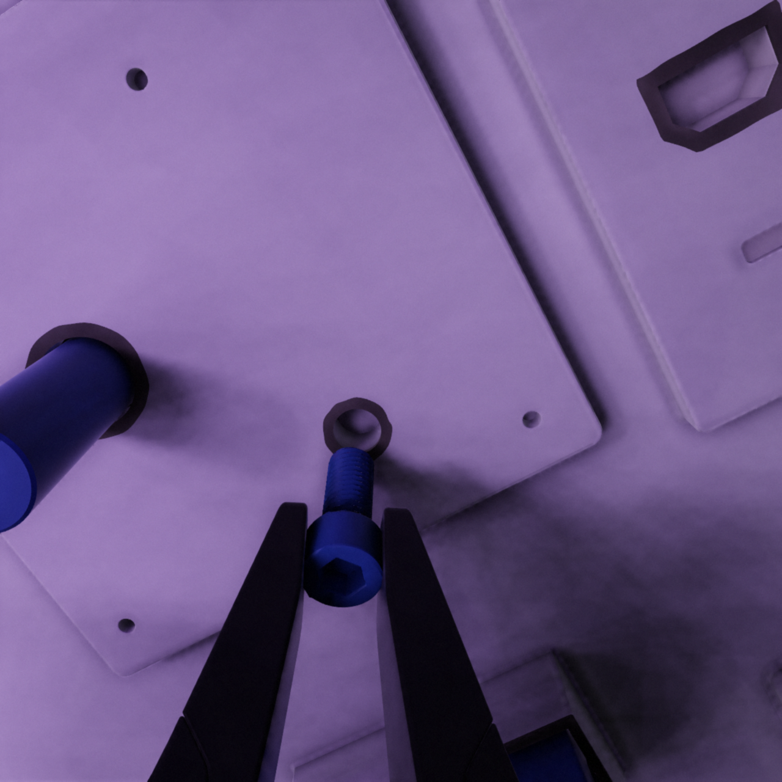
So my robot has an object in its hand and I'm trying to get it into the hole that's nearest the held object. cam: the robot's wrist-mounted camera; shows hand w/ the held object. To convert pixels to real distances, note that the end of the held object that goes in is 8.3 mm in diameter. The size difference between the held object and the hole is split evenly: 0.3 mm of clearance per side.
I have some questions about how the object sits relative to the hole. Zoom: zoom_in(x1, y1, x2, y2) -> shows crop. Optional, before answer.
zoom_in(180, 330, 450, 600)
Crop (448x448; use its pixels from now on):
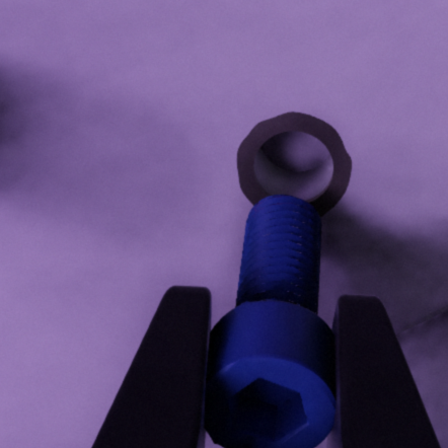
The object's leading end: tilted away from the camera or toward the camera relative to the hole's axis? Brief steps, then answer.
If it were straight, the object would be seen about 24° from end-on
It's seen about 36° from end-on
Its tail end leans 36 - 24 = 12° away from the camera, so its leading end points toward the camera
Final answer: toward
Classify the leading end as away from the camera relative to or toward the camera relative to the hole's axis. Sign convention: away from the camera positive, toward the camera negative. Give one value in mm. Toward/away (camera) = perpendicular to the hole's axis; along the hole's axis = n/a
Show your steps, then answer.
Leading end at x=284, y=221, hole at x=293, y=168
Gap along the axis ≈ 4.4 mm
Pushed straight in, it lands at x=285, y=205
Its miss has a component of 37.6 px away from the camera
Scale that way ≈ 8.33 px/mm
Offset = 37.6 / 8.33 = 4.5 mm
Final answer: 4.5
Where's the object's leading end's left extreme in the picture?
x=246, y=218
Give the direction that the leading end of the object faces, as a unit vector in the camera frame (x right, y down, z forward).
[0.01, -0.50, 0.87]
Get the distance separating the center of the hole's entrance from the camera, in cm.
14.3 cm
